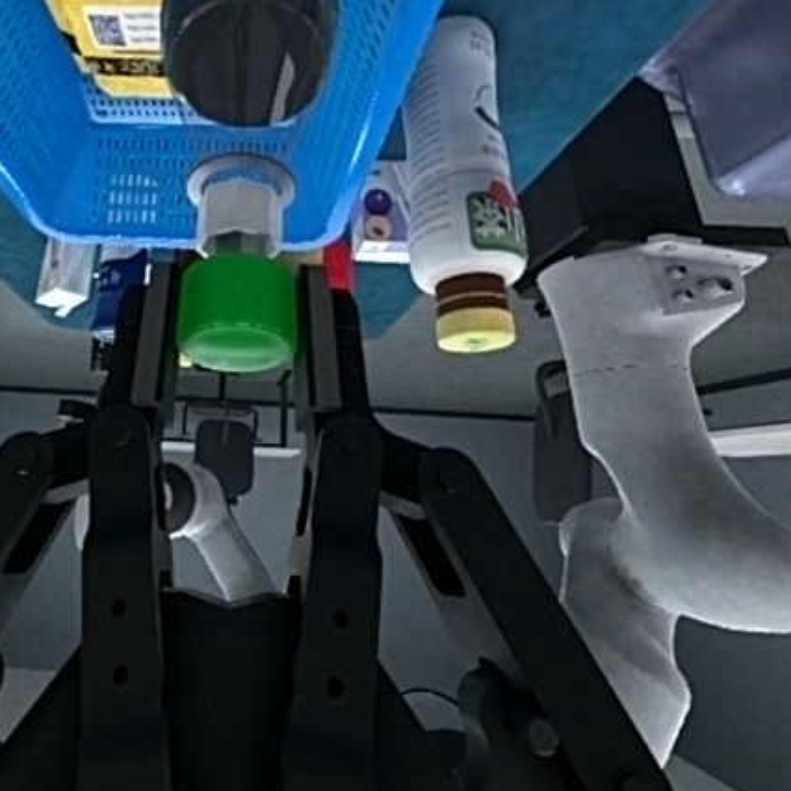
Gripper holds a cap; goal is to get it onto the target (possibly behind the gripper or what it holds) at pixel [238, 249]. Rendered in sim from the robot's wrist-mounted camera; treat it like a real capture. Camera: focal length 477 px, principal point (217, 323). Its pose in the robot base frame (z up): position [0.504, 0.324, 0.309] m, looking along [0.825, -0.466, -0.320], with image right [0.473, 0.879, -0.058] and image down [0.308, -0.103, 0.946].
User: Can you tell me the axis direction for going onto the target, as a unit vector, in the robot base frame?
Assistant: [0.00, 0.00, -1.00]
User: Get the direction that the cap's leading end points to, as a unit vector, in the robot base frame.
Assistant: [0.13, -0.08, -0.99]
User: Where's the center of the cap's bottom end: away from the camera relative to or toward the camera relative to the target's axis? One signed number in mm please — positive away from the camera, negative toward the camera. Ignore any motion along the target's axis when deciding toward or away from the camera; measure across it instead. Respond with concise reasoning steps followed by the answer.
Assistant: Leading end at (238, 286), target at (238, 249)
Gap along the axis ≈ 15.0 mm
Pushed straight on, it lands at (240, 236)
Its miss has a component of 12.7 px toward the camera
Scale that way ≈ 1.67 px/mm
Offset = 12.7 / 1.67 = 7.6 mm
Answer: -7.6
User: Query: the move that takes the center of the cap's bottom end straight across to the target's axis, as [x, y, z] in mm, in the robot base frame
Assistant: [6.5, -3.9, 0.0]
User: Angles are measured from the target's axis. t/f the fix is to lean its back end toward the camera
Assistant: false
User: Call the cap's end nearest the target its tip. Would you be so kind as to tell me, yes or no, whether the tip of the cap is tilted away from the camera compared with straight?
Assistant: Yes
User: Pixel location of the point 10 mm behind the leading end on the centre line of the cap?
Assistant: (237, 319)
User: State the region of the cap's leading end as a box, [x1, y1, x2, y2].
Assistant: [181, 252, 295, 313]
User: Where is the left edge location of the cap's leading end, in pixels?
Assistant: (181, 284)
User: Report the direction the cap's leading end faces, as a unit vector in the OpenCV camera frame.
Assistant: [0.05, -0.88, 0.47]
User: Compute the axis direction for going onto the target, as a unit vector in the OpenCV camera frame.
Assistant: [0.06, -0.95, 0.32]
